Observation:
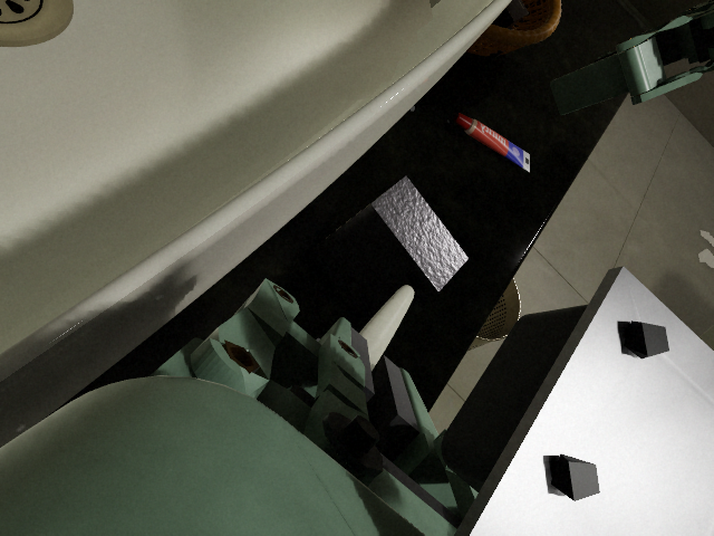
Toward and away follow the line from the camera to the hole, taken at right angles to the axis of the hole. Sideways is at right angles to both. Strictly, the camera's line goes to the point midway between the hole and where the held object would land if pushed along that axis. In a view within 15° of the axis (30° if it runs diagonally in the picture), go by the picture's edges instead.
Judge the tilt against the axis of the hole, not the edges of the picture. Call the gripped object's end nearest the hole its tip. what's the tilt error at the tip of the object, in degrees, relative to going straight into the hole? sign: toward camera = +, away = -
-8°
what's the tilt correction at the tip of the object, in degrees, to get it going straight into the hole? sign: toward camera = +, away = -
+8°
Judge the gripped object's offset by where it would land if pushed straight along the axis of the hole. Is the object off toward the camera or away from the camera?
toward the camera
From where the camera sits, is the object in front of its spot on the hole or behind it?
in front
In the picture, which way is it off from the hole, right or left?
right
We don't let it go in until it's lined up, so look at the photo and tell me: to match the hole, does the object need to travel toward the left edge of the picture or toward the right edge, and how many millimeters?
Toward the left edge, 1 mm
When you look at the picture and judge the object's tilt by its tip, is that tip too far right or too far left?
The tip is too far left.
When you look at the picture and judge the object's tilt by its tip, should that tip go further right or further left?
The tip should go further right.
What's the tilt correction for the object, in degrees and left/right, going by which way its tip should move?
6° right
